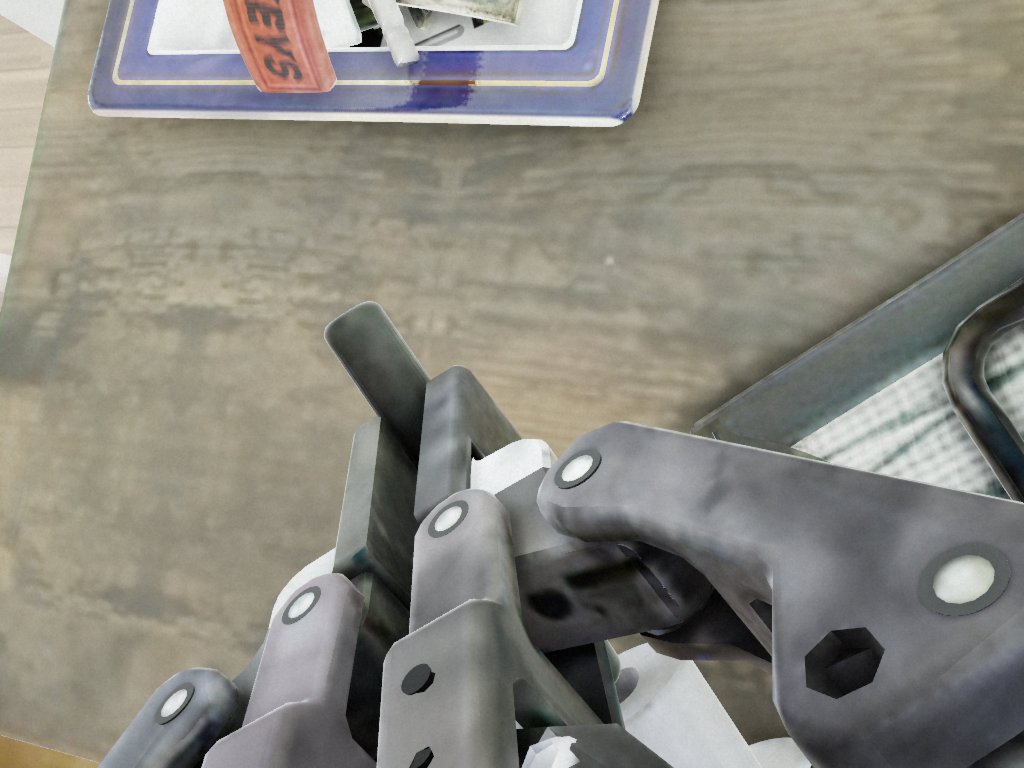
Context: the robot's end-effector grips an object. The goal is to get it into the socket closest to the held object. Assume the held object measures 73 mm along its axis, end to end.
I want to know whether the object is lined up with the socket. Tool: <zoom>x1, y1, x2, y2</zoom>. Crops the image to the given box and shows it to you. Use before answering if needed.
<zoom>540, 648, 660, 768</zoom>
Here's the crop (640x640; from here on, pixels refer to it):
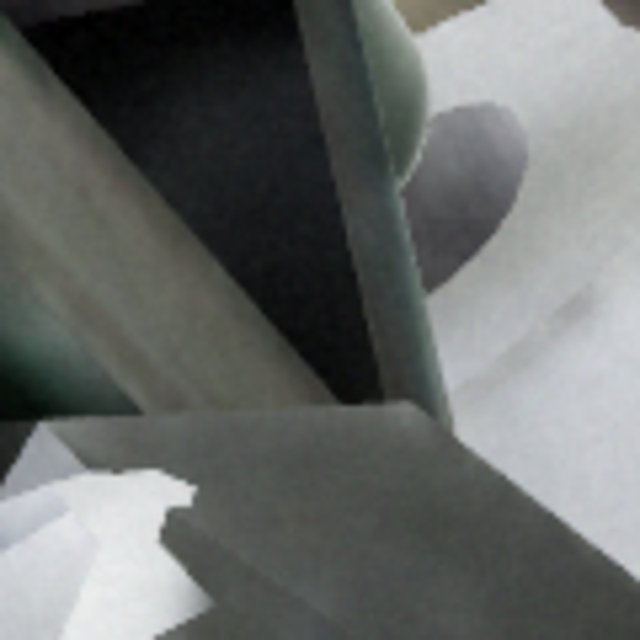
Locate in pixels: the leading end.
(318, 202)
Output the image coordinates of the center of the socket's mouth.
(371, 235)
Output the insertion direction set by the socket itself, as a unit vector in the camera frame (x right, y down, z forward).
[0.55, 0.84, 0.05]
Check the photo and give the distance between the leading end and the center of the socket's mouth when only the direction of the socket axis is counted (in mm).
3
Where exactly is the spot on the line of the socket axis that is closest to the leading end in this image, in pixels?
(325, 165)
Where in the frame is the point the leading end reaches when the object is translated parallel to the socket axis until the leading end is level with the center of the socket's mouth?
(365, 273)
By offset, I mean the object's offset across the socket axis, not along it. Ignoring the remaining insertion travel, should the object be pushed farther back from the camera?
Yes.
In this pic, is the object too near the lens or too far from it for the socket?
Too near
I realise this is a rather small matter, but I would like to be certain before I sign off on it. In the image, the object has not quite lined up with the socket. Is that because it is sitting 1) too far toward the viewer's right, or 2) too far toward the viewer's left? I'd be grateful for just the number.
2
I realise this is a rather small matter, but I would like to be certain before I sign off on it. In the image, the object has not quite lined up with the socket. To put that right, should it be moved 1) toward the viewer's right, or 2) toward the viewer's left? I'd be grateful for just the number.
1
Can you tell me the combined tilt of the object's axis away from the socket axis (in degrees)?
1
